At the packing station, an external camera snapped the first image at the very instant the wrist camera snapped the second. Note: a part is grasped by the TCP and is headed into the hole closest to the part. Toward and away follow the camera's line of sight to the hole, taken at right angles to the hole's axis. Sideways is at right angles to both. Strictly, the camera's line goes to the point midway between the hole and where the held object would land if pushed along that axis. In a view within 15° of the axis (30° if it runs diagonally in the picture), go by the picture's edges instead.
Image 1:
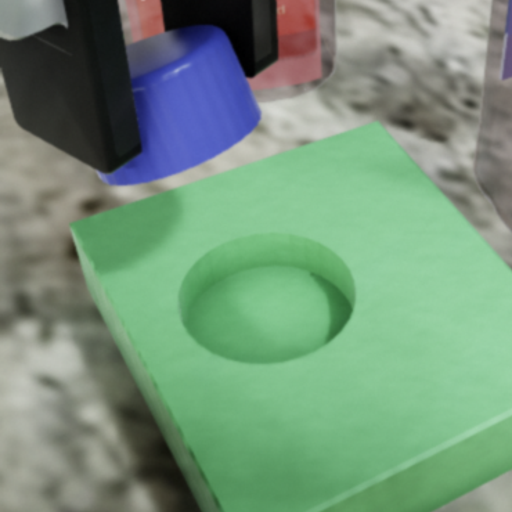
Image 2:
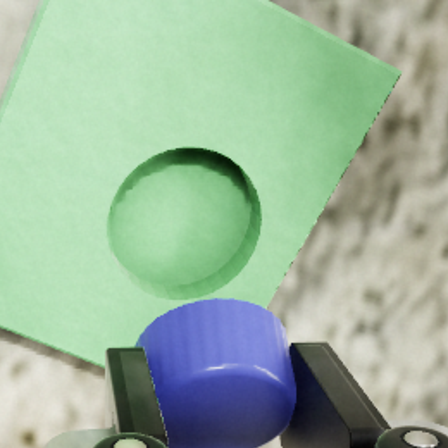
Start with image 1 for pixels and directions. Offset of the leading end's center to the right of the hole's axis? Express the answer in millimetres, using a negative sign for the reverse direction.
-12
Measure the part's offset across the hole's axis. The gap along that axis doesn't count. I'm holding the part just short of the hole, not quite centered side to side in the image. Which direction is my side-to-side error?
Leftward.
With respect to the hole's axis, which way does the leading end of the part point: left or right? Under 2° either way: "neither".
right
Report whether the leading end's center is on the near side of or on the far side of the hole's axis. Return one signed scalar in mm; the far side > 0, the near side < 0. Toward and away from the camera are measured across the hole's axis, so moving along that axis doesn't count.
12
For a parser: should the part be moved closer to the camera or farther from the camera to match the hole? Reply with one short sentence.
It should be moved closer to the camera.
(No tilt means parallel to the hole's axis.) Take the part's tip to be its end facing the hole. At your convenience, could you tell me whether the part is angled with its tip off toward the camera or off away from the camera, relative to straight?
Toward
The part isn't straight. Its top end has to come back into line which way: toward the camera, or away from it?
toward
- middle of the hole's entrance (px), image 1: (267, 294)
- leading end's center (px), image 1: (181, 142)
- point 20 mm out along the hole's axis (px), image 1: (260, 221)
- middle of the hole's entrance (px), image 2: (184, 226)
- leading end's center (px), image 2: (209, 351)
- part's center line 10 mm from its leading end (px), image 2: (215, 390)
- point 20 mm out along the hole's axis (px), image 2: (201, 254)
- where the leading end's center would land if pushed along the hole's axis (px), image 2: (183, 298)
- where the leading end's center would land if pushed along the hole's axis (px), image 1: (200, 259)
